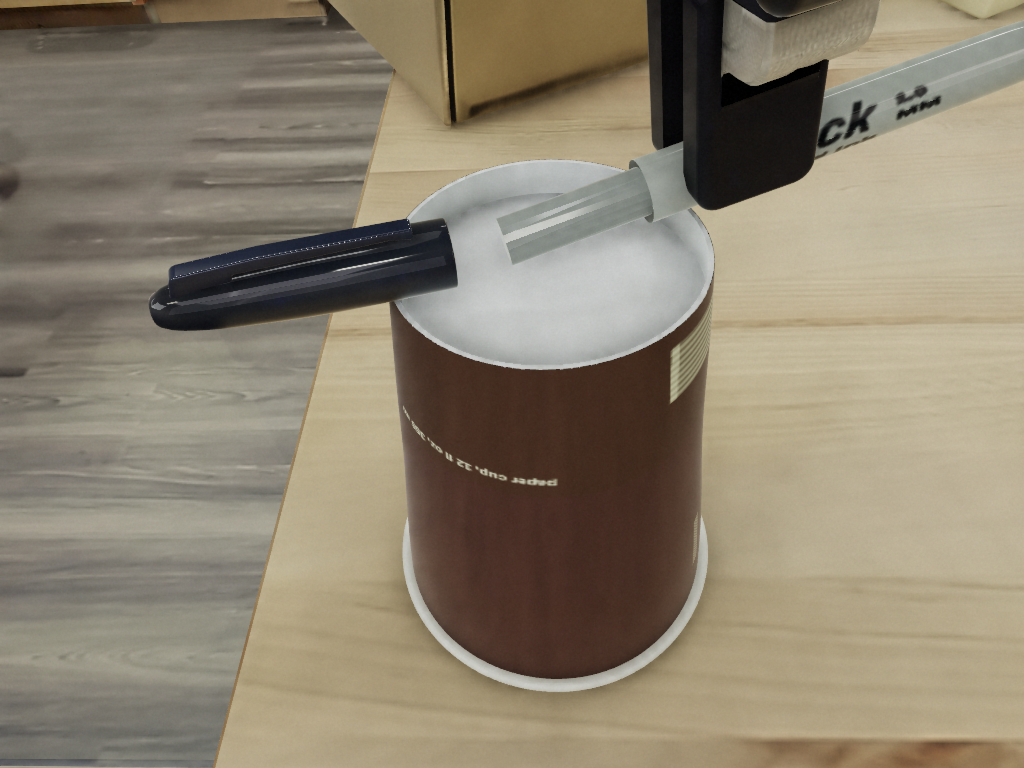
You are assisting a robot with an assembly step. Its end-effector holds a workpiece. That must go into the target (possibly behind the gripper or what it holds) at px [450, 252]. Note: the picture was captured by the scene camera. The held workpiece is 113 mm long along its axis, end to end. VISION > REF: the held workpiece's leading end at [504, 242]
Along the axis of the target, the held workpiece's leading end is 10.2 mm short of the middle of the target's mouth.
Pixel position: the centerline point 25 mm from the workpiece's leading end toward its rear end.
[632, 194]

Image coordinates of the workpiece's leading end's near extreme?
[505, 242]

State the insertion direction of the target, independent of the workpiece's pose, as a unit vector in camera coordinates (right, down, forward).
[-0.97, 0.22, -0.12]

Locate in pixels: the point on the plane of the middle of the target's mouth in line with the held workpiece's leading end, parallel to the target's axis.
[449, 253]

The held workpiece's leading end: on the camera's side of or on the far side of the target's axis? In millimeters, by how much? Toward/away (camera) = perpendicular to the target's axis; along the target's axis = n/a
Hard to tell from this view: somewhere between 2 mm to the camera's side and 8 mm to the far side. A closer look or another angle would help.

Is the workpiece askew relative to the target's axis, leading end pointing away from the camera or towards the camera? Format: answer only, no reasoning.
away

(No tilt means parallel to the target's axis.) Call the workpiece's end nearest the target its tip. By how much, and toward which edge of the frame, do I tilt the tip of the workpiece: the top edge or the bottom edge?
9° toward the top edge
